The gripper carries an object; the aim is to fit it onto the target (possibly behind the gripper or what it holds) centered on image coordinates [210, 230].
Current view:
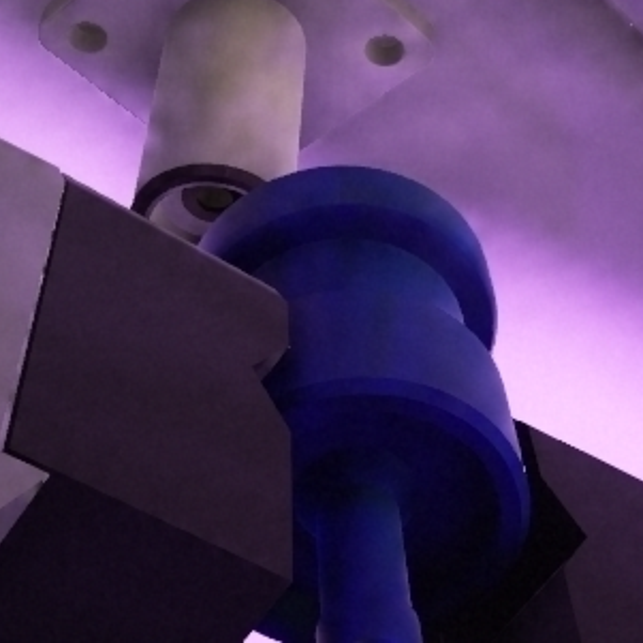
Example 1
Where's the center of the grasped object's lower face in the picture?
(337, 293)
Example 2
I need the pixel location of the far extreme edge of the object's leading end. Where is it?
(325, 418)
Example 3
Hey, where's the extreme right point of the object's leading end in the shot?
(487, 300)
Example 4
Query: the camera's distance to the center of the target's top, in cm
7.9 cm
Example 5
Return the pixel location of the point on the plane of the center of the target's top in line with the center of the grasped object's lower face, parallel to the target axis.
(342, 172)
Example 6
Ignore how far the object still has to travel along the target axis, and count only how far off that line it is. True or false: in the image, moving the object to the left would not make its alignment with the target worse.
True
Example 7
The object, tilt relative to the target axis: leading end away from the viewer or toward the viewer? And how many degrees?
15 degrees away
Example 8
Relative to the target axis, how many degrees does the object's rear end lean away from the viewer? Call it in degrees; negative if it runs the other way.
-15
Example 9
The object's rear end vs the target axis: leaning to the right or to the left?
Right
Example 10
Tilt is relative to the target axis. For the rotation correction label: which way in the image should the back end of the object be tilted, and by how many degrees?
Left, 4°
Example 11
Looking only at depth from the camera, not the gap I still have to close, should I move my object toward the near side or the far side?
Toward the far side.
